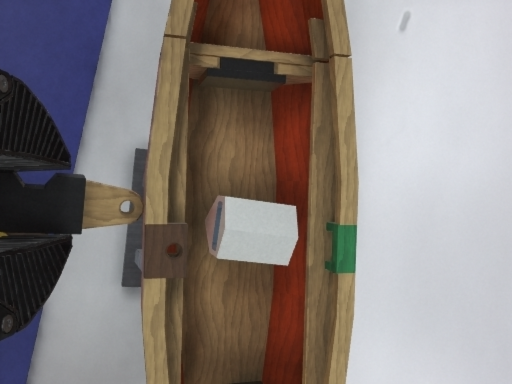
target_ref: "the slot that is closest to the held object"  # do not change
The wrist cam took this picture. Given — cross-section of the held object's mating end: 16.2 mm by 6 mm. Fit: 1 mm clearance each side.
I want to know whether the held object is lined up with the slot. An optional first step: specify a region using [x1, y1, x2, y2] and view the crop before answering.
[0, 20, 310, 330]
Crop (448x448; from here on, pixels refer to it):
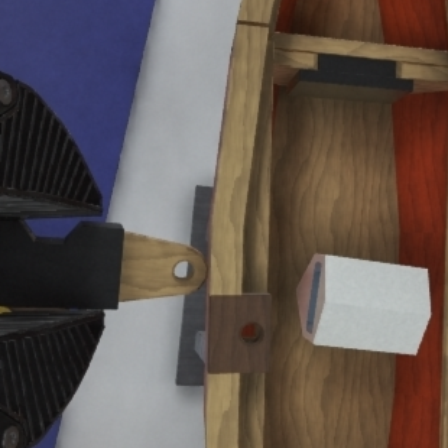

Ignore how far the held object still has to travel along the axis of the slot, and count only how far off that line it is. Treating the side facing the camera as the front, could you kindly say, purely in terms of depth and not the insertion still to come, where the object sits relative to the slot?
In front of it

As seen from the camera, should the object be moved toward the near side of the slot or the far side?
far

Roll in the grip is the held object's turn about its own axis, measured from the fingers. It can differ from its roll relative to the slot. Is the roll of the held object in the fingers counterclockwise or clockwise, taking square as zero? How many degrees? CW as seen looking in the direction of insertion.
12.1 degrees clockwise

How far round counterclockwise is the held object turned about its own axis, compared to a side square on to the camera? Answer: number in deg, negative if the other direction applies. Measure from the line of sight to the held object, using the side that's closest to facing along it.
-11.7

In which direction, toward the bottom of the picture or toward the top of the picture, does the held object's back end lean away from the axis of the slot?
down

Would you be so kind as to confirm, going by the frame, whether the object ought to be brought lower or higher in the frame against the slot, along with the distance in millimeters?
Lower, 4.0 mm

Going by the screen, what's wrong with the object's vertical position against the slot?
It's high

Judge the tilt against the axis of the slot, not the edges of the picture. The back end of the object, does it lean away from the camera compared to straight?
No

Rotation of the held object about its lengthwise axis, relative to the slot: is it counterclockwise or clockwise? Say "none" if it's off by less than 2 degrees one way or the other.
clockwise

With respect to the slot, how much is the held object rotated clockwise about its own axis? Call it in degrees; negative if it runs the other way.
8.6

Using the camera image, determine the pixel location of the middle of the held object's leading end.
(206, 270)

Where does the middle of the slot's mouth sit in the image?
(313, 297)

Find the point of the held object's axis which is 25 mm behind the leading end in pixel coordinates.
(114, 265)

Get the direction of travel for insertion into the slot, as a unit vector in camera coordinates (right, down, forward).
[0.95, 0.14, 0.29]

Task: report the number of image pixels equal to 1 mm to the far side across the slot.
0.7

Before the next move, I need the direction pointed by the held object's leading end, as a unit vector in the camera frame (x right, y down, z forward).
[0.91, 0.06, 0.40]

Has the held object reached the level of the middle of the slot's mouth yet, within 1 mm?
no

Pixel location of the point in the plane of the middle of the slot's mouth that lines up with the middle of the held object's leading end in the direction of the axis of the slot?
(323, 285)

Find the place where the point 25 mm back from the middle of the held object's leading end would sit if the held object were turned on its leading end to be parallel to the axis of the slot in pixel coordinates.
(115, 259)
